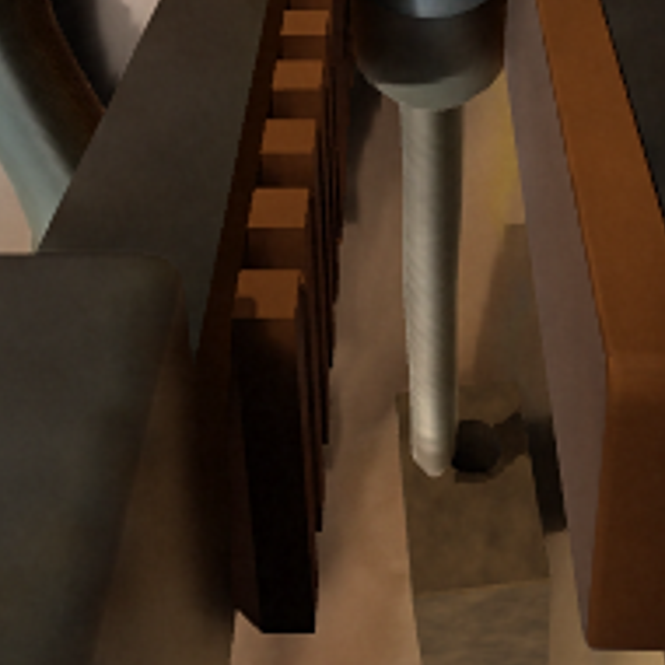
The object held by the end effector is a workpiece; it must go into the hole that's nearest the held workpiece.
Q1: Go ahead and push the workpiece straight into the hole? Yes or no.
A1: No. Swing the workpiece's rear end 3° to the left and 3° away from the viewer, pivoting on its leading end. Shift the workpiece 4.4 mm to the right and 5.2 mm away from the viewer. Then push it straight in.
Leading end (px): [433, 468]
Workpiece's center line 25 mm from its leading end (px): [435, 364]
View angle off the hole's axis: 24°
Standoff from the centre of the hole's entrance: 7.0 mm
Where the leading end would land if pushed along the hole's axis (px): [436, 496]
